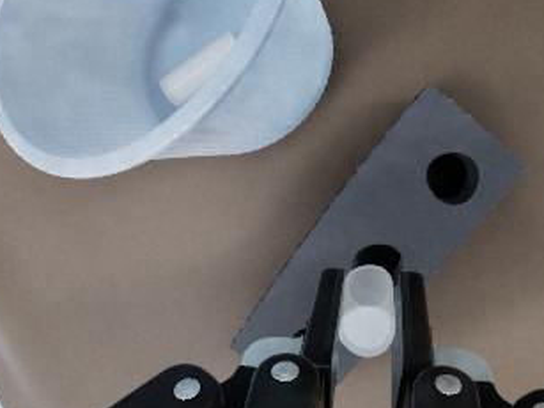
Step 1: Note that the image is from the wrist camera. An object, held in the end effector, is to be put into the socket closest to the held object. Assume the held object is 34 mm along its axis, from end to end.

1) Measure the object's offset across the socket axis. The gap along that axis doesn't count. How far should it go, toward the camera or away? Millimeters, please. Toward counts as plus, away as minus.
+4.1 mm
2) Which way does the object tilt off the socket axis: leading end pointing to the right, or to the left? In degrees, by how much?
1° left
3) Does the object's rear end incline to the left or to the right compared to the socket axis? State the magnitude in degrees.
1° right
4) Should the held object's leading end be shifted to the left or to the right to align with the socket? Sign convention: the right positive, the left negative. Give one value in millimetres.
2.6
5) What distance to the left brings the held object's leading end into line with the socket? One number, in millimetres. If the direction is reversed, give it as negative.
-2.6
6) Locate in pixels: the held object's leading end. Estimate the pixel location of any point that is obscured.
(368, 287)
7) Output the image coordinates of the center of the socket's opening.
(378, 268)
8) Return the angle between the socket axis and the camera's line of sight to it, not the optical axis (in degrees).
15
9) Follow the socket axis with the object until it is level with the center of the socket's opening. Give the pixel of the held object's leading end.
(369, 279)
